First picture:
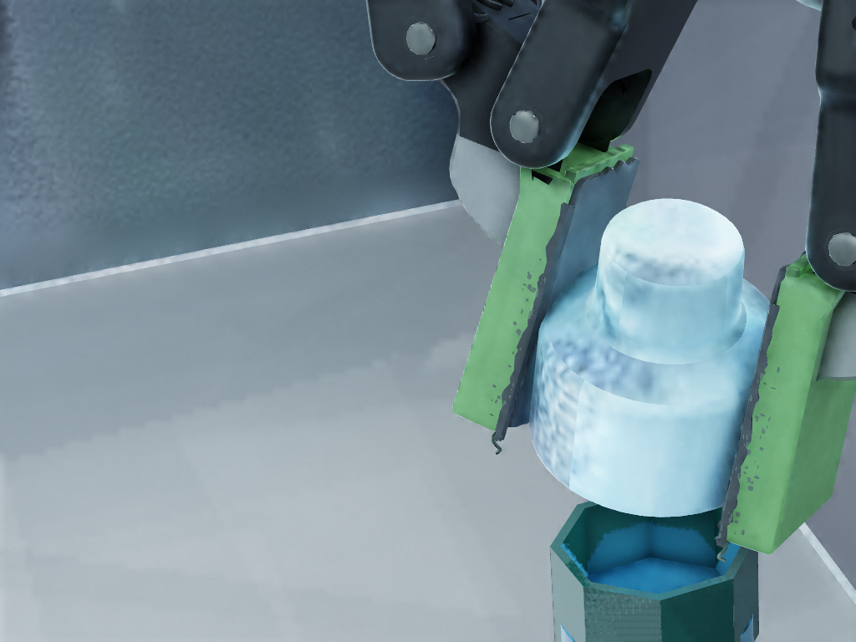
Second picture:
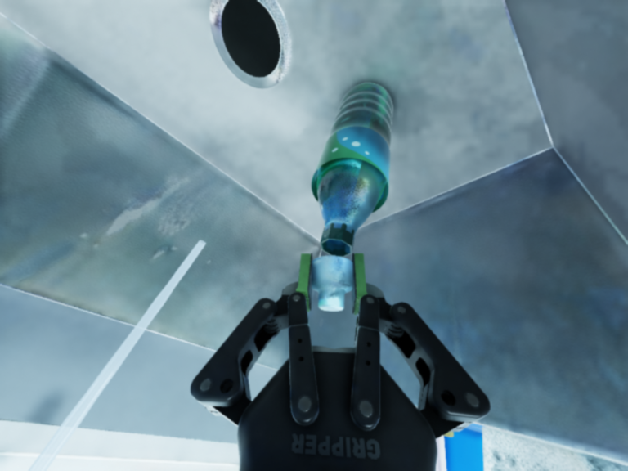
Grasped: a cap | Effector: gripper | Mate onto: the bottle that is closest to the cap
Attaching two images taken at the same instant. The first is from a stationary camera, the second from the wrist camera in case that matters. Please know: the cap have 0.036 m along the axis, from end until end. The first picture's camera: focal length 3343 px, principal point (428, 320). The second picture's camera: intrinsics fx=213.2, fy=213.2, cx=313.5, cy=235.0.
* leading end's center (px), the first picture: (652, 437)
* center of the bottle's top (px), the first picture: (653, 540)
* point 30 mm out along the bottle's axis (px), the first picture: (647, 359)
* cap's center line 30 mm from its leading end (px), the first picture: (670, 271)
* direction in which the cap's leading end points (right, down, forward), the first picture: [-0.04, 0.77, 0.64]
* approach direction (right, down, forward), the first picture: [0.06, 0.86, 0.50]
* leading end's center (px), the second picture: (332, 263)
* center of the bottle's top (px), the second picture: (336, 248)
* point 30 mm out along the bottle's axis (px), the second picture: (329, 279)
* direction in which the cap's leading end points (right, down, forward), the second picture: [0.06, -0.87, 0.50]
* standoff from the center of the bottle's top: 16.3 mm
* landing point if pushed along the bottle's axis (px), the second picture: (335, 247)
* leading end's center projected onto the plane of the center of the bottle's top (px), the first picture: (655, 534)
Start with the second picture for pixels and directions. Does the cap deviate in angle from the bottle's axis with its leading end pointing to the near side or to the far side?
near side
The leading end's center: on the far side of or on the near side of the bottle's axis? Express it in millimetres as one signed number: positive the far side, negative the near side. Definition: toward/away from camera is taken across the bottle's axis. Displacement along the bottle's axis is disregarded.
-1.6
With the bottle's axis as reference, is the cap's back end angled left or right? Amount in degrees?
right, 10°
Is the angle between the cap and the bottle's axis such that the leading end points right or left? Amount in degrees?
left, 10°
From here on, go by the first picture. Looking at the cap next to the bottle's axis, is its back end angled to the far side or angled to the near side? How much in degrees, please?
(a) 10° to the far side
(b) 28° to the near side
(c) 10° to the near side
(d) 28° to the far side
c
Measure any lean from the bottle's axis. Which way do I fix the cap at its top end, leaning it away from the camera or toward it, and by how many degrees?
Away from the camera, 10°
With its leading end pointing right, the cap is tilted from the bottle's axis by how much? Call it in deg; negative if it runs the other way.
-6
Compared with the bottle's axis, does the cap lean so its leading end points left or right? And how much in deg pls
left, 6°
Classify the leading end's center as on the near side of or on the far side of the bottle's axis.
far side
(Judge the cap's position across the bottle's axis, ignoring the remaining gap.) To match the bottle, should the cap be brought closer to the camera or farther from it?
Closer
